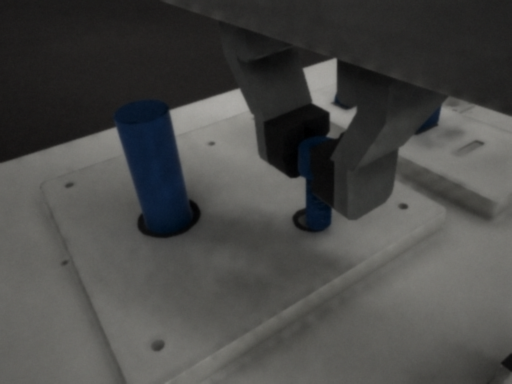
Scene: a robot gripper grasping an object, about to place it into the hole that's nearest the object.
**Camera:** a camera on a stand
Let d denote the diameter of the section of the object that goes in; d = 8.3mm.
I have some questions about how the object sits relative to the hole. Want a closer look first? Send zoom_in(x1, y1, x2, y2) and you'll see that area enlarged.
zoom_in(270, 160, 370, 260)
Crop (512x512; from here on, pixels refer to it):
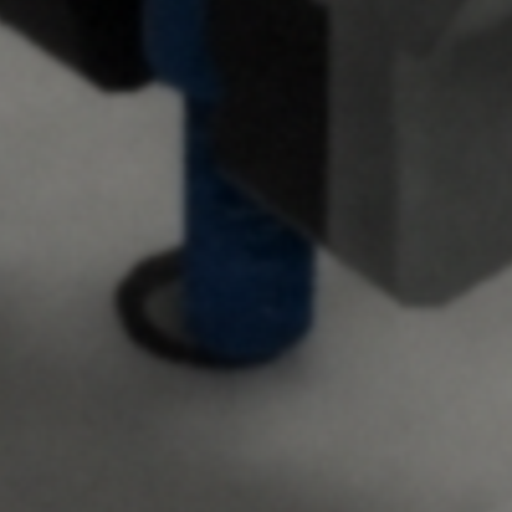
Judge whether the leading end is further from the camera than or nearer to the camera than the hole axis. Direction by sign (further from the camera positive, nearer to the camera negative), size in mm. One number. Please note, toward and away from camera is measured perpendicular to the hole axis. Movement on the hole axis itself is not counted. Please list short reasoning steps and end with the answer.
Leading end at (247, 319), hole at (212, 303)
Gap along the axis ≈ 1.0 mm
Pushed straight in, it lands at (247, 331)
Its miss has a component of 26.2 px nearer to the camera
Scale that way ≈ 9.92 px/mm
Offset = 26.2 / 9.92 = 2.6 mm
So: -2.6
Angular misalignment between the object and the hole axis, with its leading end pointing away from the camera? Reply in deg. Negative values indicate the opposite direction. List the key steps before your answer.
If it were straight, the object would be seen about 50° from end-on
It's seen about 50° from end-on
Its upper end leans 50 - 50 = 0°
So: 0
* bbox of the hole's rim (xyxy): [144, 262, 280, 348]
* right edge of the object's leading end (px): (314, 321)
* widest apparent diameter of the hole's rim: 136 px
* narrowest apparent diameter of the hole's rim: 86 px
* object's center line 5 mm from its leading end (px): (249, 257)
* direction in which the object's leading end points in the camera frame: [0.07, 0.81, 0.58]
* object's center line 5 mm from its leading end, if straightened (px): (249, 257)
